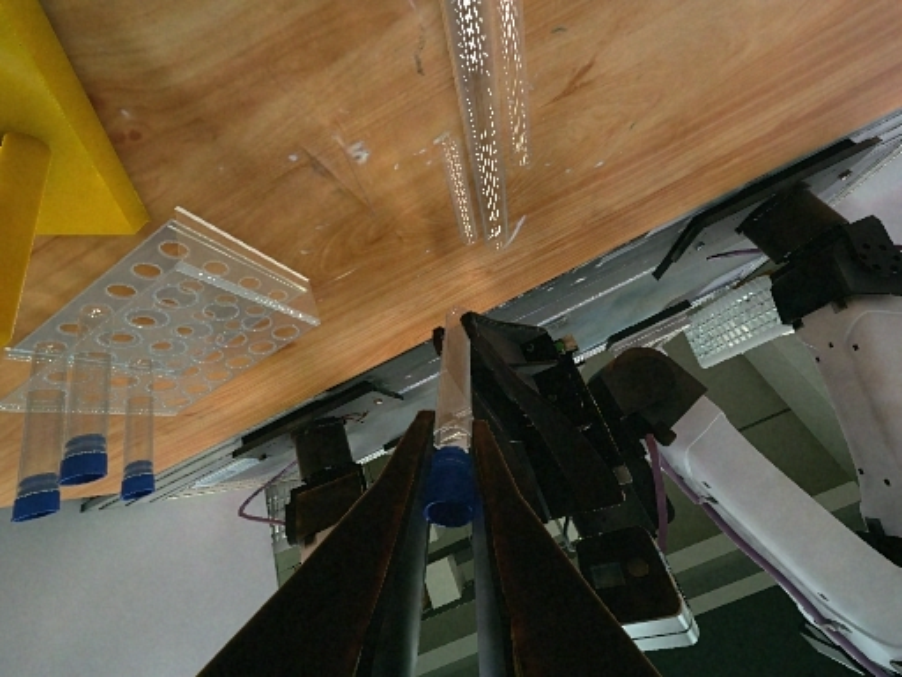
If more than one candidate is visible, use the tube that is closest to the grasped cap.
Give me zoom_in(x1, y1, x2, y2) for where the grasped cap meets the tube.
zoom_in(380, 360, 560, 540)
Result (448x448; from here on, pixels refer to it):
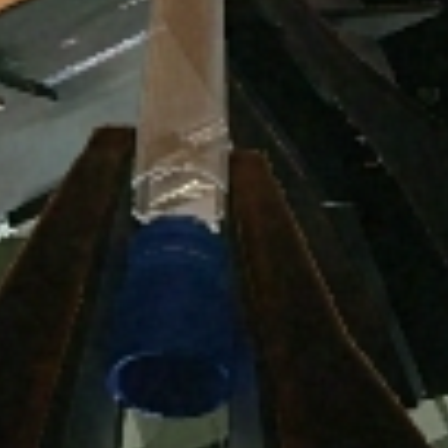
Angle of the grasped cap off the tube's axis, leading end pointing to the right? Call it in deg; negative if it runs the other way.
0
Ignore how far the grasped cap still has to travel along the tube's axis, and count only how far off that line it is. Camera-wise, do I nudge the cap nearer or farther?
nearer
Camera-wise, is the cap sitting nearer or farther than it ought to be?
farther
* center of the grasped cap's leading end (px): (177, 239)
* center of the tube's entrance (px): (177, 200)
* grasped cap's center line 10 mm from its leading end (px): (173, 320)
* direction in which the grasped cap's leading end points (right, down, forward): [0.04, -0.53, 0.85]
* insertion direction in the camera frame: [0.04, -0.57, 0.82]
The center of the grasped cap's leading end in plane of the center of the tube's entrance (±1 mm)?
no
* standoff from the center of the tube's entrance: 3.9 mm
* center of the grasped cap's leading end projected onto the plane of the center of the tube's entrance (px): (178, 211)
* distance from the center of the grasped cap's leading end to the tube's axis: 2.1 mm
